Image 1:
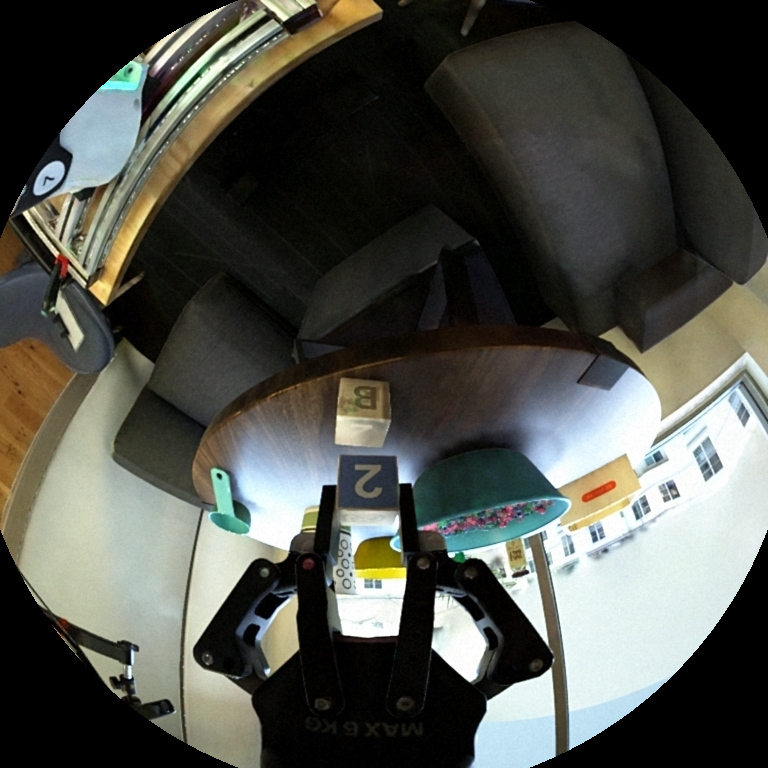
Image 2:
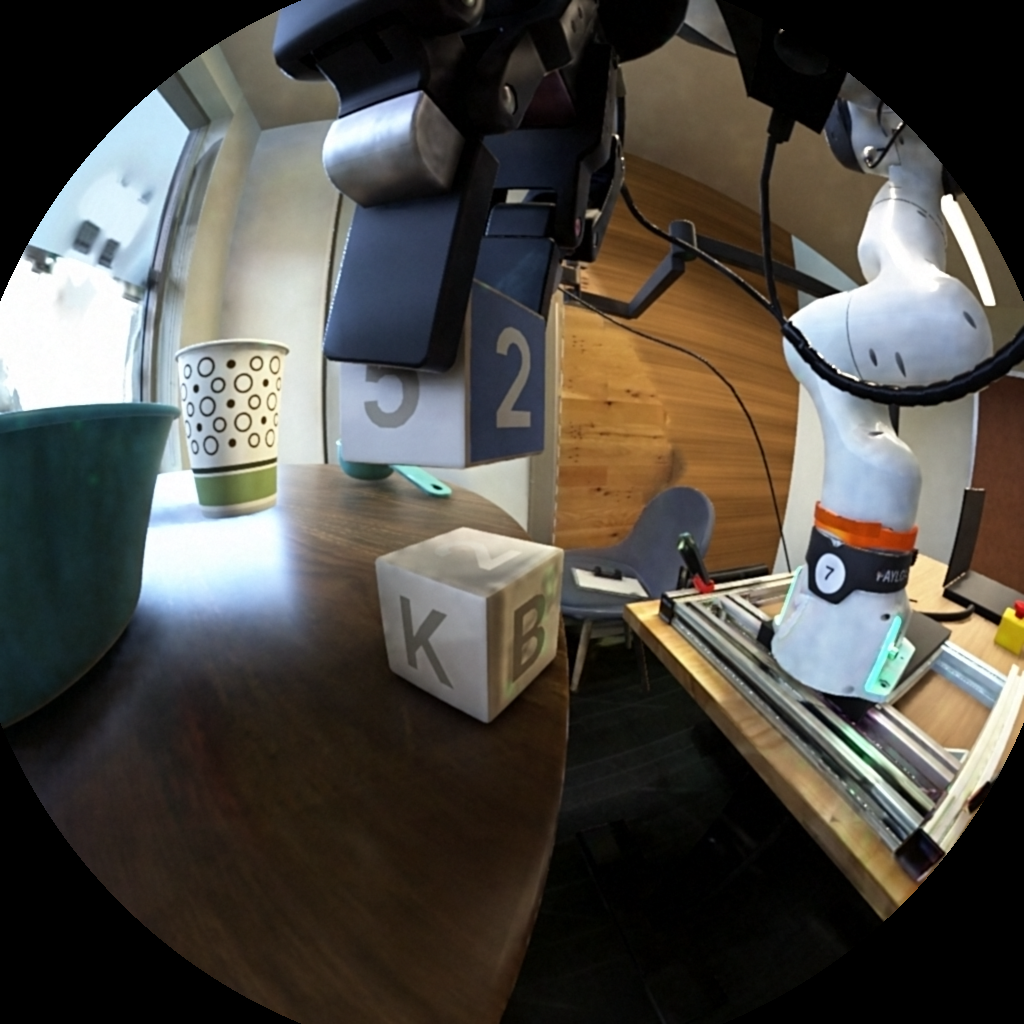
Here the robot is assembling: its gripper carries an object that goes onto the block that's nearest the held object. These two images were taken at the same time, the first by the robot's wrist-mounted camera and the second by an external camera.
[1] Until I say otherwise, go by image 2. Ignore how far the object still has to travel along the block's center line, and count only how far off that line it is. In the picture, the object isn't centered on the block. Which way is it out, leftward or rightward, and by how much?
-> Leftward, 4.9 mm
